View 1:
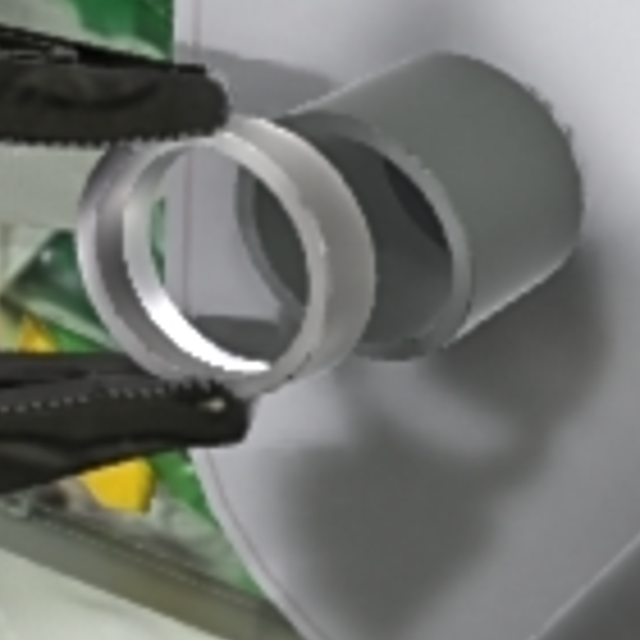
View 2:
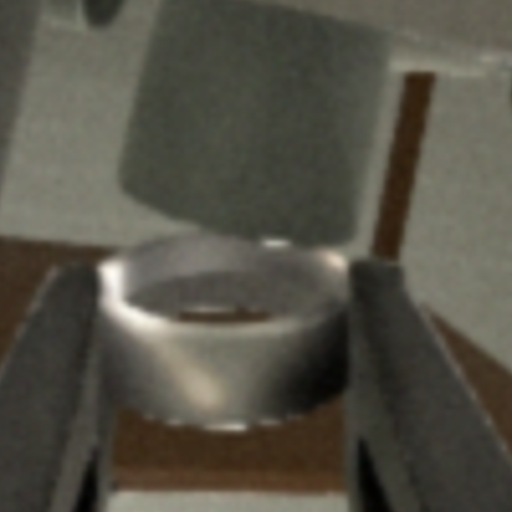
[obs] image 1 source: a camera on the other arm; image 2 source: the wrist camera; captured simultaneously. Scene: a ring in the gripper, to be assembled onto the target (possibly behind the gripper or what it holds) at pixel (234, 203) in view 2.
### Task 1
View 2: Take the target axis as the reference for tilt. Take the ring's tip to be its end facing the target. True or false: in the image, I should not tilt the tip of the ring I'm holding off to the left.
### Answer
True
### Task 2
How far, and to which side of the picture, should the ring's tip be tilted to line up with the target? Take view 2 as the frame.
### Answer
13° to the right
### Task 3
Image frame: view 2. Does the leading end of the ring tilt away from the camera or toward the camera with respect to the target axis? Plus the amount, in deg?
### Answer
toward, 4°
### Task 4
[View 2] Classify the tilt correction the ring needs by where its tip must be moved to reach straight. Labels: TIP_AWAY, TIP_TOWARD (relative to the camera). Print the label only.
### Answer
TIP_AWAY
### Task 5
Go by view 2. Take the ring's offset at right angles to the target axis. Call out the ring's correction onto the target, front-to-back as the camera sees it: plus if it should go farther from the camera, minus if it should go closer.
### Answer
+7.4 mm
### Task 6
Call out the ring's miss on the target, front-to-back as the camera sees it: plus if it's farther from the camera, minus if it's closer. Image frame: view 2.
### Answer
-7.4 mm
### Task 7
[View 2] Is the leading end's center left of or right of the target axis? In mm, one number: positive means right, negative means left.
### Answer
0.4
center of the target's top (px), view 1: (352, 241)
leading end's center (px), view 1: (253, 252)
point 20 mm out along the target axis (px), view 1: (219, 317)
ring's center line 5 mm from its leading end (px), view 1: (220, 259)
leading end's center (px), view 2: (224, 275)
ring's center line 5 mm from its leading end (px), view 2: (224, 326)
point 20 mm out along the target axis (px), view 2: (193, 396)
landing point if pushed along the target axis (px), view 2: (235, 222)
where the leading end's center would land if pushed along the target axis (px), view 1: (286, 234)
